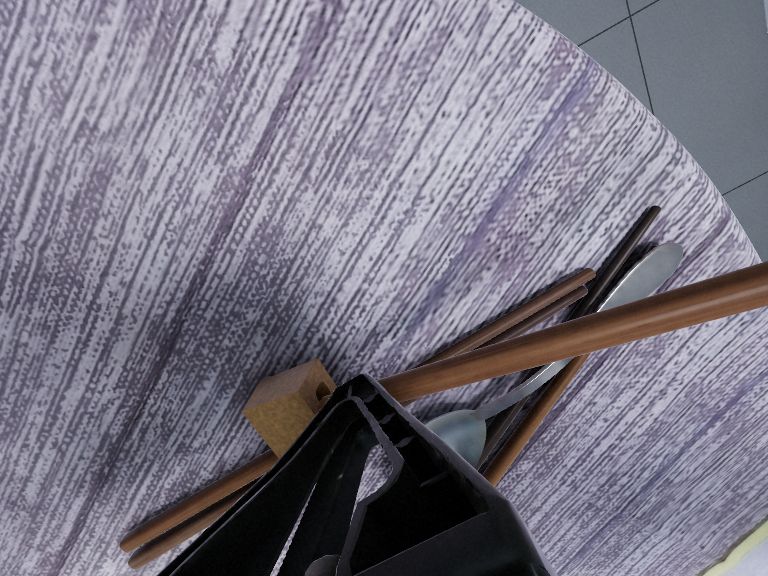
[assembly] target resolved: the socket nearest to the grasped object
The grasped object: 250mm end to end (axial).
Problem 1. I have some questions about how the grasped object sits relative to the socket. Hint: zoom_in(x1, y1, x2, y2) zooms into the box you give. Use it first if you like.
zoom_in(250, 360, 370, 480)
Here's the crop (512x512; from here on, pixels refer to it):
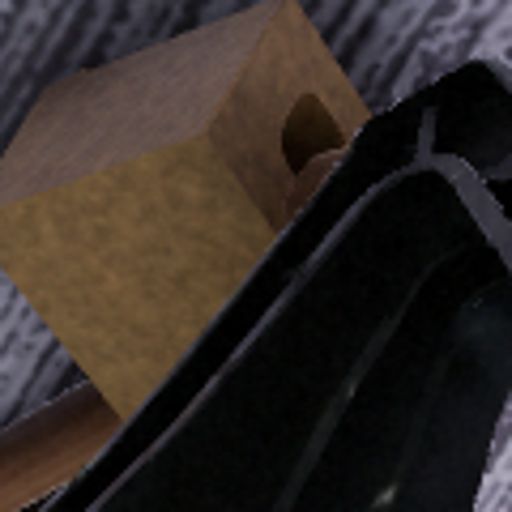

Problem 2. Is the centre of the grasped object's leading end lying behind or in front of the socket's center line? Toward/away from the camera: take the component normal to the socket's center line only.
In front

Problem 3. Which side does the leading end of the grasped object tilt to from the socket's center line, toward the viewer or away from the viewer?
Away

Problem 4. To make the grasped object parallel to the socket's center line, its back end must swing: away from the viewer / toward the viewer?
Away
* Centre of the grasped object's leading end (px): [315, 209]
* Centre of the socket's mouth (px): [315, 146]
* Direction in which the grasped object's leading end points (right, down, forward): [-0.82, 0.38, 0.42]
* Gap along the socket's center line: 3 mm
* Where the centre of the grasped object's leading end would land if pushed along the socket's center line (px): [282, 220]
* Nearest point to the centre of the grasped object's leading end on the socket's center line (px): [346, 136]
